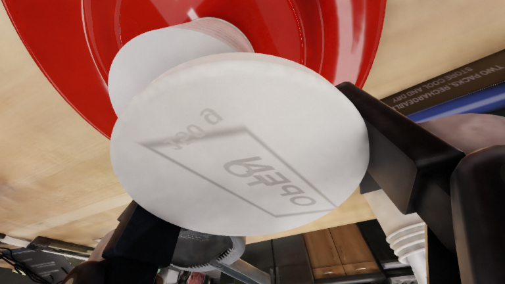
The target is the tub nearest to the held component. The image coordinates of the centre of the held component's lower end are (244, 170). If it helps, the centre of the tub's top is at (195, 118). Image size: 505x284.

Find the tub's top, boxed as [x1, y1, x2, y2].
[107, 27, 269, 167]

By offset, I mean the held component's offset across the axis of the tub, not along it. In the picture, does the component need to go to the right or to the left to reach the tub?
It needs to go to the left.

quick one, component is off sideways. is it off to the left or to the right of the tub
to the right

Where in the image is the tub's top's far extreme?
(191, 167)

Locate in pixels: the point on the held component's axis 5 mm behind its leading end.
(244, 181)

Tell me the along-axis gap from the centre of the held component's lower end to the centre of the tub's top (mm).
29.5 mm

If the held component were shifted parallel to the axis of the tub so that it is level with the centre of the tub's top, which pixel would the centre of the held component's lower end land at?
(244, 126)
